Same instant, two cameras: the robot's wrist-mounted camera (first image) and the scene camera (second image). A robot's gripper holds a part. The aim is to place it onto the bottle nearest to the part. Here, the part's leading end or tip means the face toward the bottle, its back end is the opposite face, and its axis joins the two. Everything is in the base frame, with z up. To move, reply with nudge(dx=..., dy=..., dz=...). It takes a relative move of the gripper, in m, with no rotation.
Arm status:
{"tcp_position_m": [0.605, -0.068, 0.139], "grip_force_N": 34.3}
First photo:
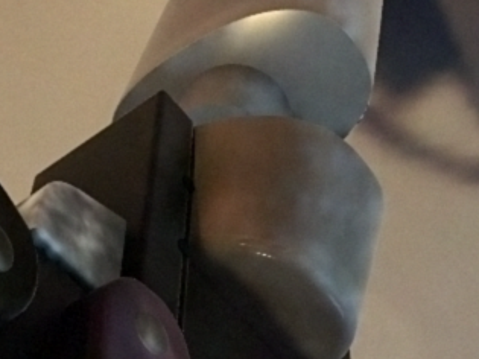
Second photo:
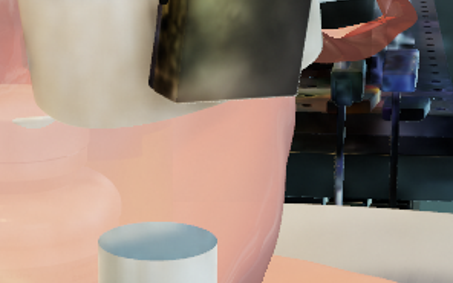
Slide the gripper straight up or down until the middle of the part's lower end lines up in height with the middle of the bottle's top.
nudge(dx=0.000, dy=0.000, dz=-0.025)
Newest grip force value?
34.3 N
